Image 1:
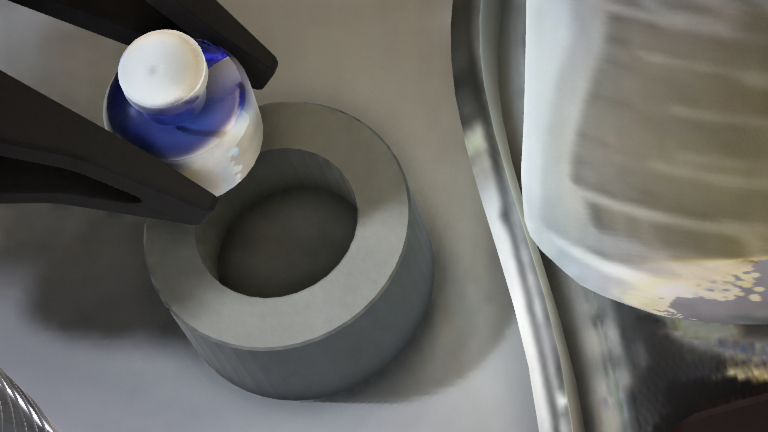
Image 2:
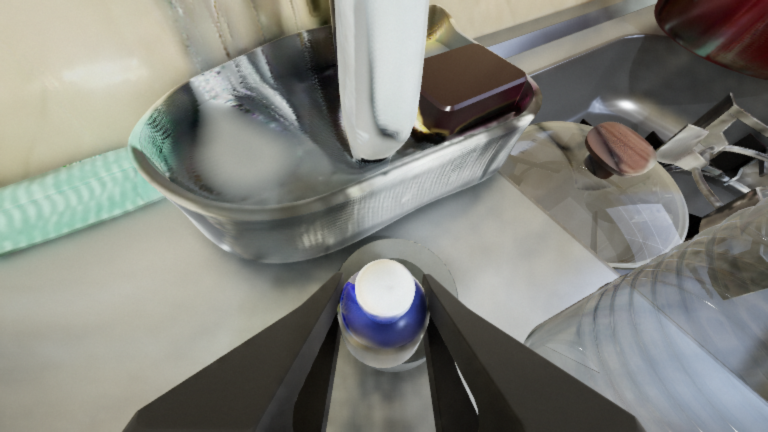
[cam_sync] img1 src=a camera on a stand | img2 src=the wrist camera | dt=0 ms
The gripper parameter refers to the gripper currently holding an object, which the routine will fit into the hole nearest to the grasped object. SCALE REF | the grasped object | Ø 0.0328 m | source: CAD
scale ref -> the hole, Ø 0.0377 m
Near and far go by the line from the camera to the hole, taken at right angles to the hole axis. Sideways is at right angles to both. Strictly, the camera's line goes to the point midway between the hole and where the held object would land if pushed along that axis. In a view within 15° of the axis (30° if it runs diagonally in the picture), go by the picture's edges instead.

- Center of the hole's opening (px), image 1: (275, 221)
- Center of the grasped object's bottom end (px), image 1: (190, 137)
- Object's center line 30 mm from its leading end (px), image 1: (162, 76)
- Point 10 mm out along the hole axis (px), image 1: (265, 202)
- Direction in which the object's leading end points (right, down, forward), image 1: [0.12, 0.39, 0.91]
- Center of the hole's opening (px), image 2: (395, 293)
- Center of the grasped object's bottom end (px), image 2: (382, 322)
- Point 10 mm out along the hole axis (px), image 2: (396, 285)
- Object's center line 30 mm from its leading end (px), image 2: (386, 290)
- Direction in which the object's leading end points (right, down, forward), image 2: [-0.05, 0.62, 0.78]
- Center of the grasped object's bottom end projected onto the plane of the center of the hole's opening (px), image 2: (380, 333)
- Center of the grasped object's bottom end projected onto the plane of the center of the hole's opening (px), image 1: (213, 175)
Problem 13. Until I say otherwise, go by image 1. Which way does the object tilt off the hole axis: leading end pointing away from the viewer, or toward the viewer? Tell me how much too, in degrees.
Away, 4°
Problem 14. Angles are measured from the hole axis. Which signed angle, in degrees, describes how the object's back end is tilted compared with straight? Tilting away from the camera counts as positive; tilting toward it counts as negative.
-4°
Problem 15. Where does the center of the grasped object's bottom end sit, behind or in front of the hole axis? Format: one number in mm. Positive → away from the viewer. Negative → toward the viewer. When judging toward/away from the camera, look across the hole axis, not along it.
18.4
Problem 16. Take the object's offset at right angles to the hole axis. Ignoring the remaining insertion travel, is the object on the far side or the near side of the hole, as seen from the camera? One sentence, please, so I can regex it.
It is on the far side.
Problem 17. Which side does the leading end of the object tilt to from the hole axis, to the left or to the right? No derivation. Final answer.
Left
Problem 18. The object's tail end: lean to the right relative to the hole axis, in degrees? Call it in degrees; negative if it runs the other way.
2
